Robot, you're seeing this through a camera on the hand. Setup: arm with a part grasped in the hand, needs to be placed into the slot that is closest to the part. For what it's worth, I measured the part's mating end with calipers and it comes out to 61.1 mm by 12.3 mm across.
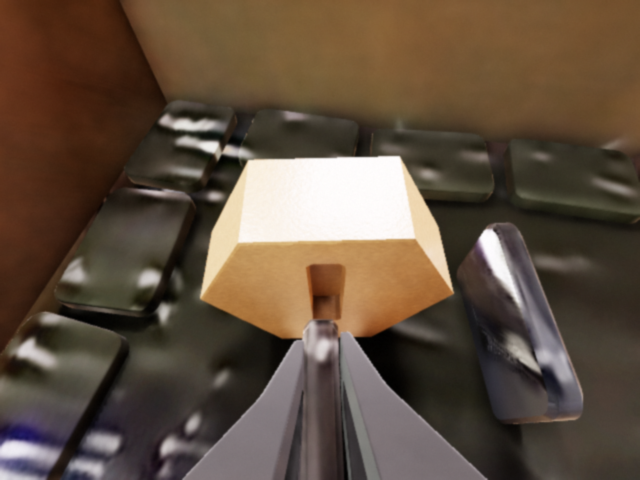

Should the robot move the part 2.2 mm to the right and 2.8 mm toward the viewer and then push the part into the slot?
No. Tilt the part's tail end 6.5° toward the viewer, pivoting on its leading end. Then make that move, and push it straight in.
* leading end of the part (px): (322, 329)
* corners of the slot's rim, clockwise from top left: (305, 264), (347, 263), (340, 320), (312, 320)
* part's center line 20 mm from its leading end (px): (323, 382)
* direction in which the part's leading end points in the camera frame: [-0.02, -0.91, 0.41]
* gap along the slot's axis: 12.4 mm
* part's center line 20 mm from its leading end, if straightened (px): (323, 382)
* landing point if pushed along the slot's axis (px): (321, 300)
